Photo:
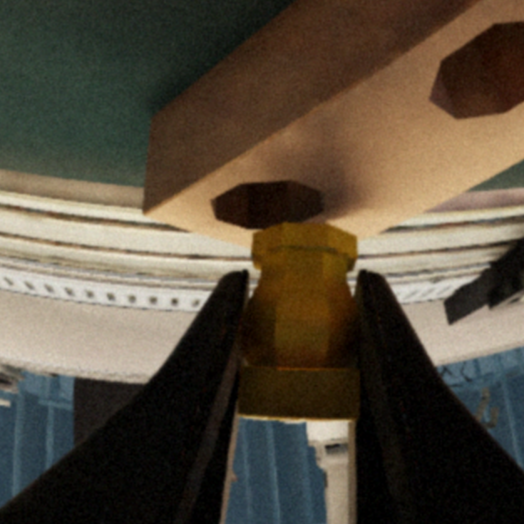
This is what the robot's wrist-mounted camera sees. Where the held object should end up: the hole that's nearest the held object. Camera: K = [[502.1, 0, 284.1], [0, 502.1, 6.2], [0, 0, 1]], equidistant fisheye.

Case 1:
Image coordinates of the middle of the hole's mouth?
[268, 207]

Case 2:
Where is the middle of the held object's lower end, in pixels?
[304, 241]

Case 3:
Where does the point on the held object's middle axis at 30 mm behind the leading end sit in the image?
[298, 389]

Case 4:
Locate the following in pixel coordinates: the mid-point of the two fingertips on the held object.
[302, 297]

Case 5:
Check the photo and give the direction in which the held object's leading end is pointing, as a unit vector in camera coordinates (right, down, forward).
[0.05, -0.67, 0.74]

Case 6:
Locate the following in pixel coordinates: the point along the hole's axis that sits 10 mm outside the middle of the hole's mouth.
[271, 253]

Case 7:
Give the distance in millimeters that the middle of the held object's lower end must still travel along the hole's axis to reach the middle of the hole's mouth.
6.8 mm

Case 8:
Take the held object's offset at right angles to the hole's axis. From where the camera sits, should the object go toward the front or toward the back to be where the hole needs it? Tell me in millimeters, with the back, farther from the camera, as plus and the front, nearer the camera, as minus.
-3.5 mm

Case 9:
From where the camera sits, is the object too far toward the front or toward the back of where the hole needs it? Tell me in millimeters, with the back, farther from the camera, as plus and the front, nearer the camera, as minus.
+3.5 mm

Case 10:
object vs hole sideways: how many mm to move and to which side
6.5 mm, left

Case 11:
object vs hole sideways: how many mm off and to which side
6.5 mm, right

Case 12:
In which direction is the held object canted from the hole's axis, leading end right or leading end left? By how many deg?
right, 7.3°

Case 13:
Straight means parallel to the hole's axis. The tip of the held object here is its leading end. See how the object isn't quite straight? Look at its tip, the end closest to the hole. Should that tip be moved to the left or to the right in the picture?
Left

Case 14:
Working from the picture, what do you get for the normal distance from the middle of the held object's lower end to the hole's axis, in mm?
7.4 mm
